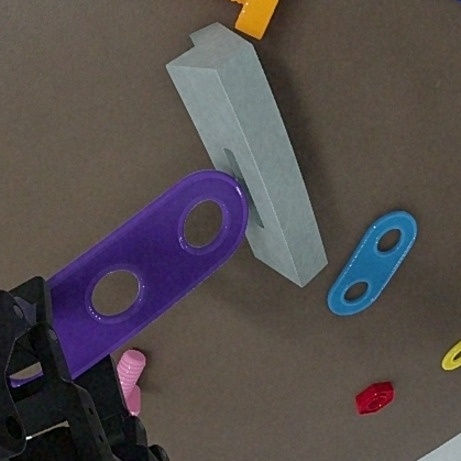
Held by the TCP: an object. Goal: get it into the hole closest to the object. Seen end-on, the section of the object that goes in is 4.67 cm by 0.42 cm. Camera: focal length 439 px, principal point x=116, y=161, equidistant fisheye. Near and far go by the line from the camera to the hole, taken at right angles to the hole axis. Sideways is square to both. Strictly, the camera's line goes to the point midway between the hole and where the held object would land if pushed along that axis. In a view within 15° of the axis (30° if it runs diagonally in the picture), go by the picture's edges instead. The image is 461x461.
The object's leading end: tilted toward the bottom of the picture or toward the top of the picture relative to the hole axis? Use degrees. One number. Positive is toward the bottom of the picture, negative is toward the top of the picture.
-1
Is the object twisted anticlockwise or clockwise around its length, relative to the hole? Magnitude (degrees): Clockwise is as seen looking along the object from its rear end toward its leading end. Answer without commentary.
1° anticlockwise
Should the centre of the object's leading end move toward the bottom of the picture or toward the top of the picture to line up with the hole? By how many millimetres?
0.2 mm down
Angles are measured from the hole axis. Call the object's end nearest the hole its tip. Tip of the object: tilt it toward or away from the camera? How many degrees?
Toward, 2°
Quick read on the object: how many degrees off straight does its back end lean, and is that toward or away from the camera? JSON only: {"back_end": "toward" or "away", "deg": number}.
{"back_end": "toward", "deg": 2}
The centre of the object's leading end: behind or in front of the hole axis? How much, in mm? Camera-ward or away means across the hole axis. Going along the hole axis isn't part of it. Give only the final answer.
0.4 mm behind
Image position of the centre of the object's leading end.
x=243, y=191
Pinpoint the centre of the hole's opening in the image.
x=245, y=190
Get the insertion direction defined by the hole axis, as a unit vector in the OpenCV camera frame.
[0.81, -0.56, 0.17]
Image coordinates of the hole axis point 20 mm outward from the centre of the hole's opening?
x=214, y=214
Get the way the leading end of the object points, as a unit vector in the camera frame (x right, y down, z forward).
[0.79, -0.57, 0.22]
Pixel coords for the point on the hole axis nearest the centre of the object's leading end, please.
x=243, y=191
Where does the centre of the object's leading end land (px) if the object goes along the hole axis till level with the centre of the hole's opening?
x=244, y=190
